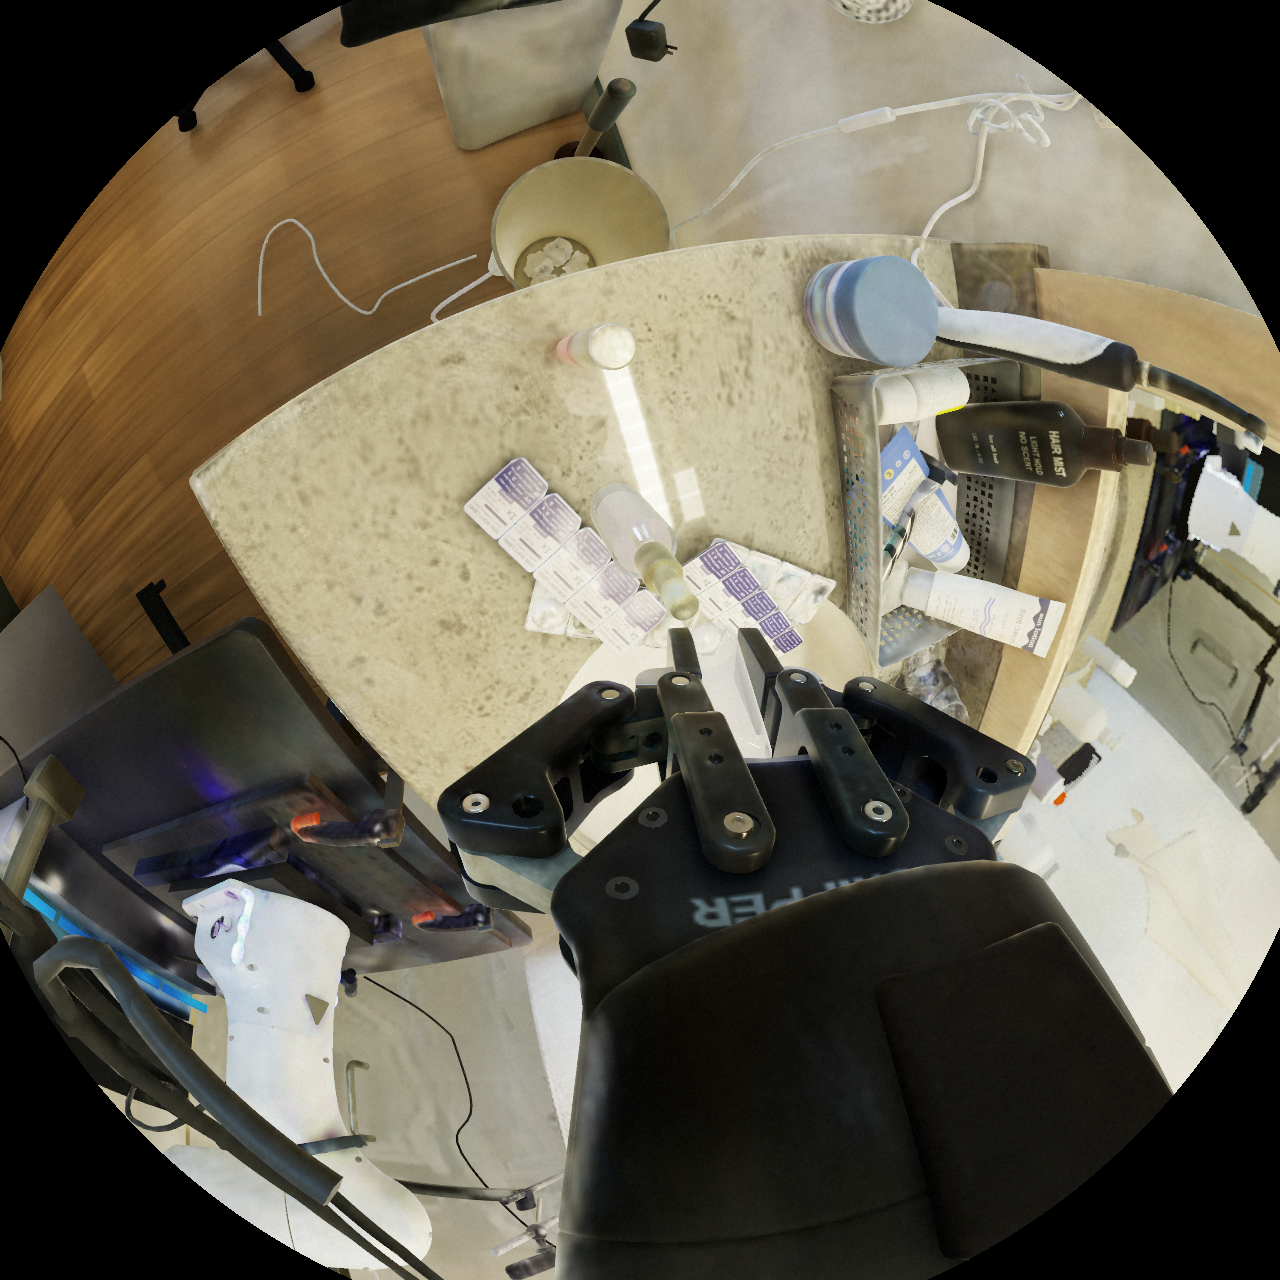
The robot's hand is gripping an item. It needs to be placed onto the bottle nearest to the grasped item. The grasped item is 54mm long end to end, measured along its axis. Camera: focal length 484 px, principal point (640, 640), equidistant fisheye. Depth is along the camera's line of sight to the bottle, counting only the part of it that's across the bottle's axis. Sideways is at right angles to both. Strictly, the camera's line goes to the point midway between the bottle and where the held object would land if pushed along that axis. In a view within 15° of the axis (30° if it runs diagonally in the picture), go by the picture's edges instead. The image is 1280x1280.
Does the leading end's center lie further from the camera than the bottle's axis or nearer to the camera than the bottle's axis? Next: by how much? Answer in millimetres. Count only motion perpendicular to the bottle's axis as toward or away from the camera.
2.5 mm further
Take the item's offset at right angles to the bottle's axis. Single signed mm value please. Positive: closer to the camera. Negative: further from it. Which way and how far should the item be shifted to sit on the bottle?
2.5
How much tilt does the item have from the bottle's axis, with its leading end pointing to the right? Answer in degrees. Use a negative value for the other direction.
12
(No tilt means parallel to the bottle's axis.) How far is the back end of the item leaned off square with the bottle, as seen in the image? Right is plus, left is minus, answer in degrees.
-12°
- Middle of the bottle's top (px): (686, 608)
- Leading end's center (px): (708, 645)
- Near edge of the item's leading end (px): (695, 625)
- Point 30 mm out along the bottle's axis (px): (714, 651)
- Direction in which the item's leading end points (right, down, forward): [-0.05, -0.60, 0.80]
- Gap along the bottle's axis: 22.9 mm
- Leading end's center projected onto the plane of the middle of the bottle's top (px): (687, 613)
